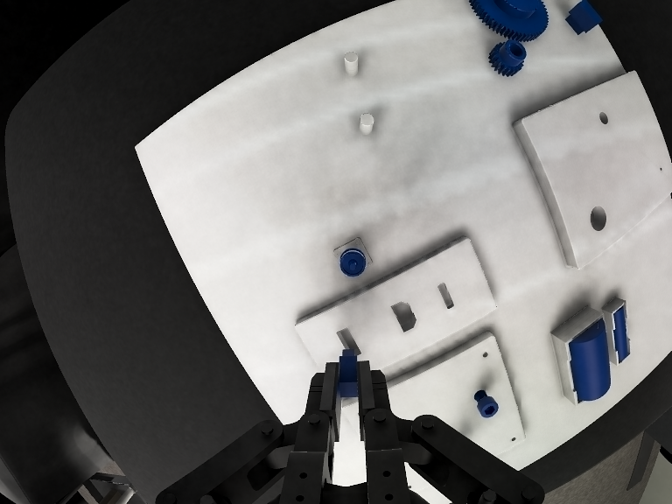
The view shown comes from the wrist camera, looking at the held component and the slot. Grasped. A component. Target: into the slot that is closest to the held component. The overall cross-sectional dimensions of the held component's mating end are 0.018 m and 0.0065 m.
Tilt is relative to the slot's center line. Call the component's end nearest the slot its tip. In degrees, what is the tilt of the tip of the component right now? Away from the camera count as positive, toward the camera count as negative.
-5°

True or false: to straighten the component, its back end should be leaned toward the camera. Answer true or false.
true

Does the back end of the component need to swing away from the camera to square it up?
No

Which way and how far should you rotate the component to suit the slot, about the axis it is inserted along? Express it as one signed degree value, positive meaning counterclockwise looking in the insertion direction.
+25°

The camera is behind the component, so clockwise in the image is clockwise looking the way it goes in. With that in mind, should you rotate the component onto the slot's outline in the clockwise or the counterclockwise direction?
Rotate it in the counterclockwise direction.

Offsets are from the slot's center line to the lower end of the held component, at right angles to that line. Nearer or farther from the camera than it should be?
farther

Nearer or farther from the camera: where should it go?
nearer
